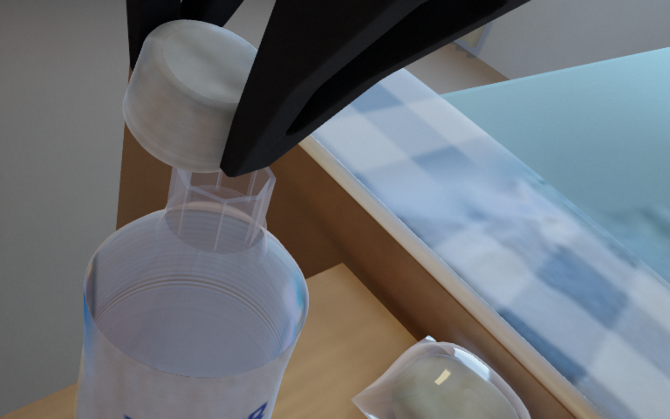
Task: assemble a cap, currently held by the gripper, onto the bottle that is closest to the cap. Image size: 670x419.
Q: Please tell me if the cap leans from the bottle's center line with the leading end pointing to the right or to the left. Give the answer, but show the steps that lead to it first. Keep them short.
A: Leading end at [187, 127]
10 mm back along its center line: [201, 96]
If it were straight, that would be at [193, 88]
The difference has a component of 9.1 px to the right
At about 4.79 px/mm, that's 9.1 / 4.79 = 1.9 mm
Its back end leans asin(1.9 / 10) = 11° that way, so its leading end points to the left
Answer: Left
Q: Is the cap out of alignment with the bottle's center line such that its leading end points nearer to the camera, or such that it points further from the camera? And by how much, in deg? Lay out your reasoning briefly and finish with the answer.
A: Leading end at [187, 127]
10 mm back along its center line: [201, 96]
If it were straight, that would be at [193, 88]
The difference has a component of 4.1 px nearer to the camera
At about 2.38 px/mm, that's 4.1 / 2.38 = 1.7 mm
Its back end leans asin(1.7 / 10) = 10° that way, so its leading end points further from the camera
Answer: Further, 10°
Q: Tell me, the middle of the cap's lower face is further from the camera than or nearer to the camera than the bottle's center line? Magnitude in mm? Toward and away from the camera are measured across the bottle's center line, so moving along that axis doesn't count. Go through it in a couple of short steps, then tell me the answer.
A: Leading end at [187, 127], bottle at [225, 170]
Gap along the axis ≈ 8.5 mm
Pushed straight on, it lands at [182, 157]
Its miss has a component of 4.7 px further from the camera
Scale that way ≈ 2.54 px/mm
Offset = 4.7 / 2.54 = 1.9 mm
Answer: Further, 1.9 mm
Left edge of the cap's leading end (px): [127, 106]
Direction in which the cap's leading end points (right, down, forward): [-0.46, 0.57, 0.68]
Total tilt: 15°
